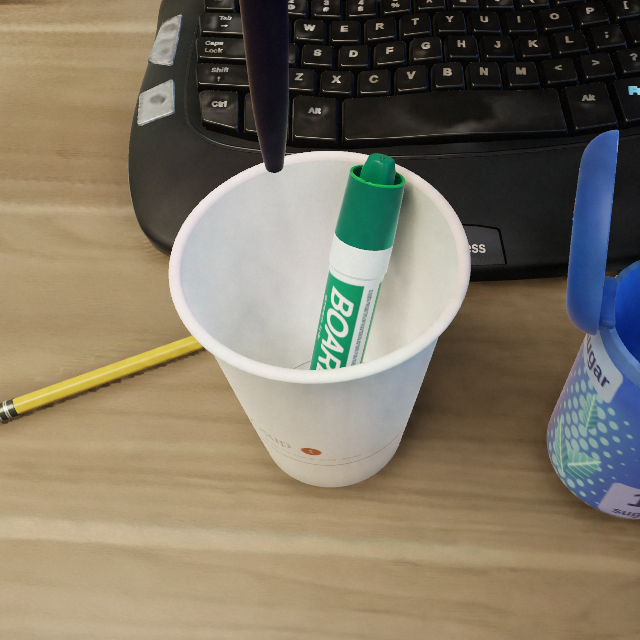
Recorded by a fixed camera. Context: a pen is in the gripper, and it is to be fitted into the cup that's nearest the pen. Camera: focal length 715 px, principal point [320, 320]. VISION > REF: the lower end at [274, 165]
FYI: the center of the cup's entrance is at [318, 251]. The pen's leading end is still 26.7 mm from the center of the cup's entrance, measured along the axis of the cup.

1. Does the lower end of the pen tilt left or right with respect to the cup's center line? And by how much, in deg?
left, 3°
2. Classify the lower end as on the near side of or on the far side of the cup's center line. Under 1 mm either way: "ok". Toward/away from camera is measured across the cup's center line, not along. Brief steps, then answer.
Lower end at [274, 165], cup at [318, 251]
Gap along the axis ≈ 26.7 mm
Pushed straight in, it lands at [283, 233]
Its miss has a component of 22.0 px to the far side
Scale that way ≈ 2.47 px/mm
Offset = 22.0 / 2.47 = 8.9 mm
Answer: far side
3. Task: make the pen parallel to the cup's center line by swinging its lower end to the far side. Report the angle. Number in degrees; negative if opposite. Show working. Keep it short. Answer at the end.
If it were straight, the pen would be seen about 49° from end-on
It's seen about 42° from end-on
Its rear end leans 49 - 42 = 7° to the near side, so its lower end points to the far side
Answer: -7
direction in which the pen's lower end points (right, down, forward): [-0.01, 0.50, 0.87]
